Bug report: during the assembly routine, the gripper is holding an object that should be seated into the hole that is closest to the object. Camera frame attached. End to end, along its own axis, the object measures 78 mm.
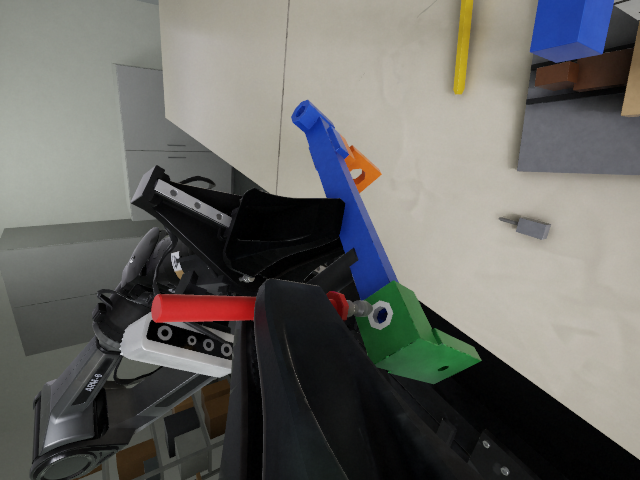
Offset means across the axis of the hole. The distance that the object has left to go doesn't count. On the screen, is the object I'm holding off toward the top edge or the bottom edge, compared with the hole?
top

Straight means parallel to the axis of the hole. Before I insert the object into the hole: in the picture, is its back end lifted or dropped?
Dropped

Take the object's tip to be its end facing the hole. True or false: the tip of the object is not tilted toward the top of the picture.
False
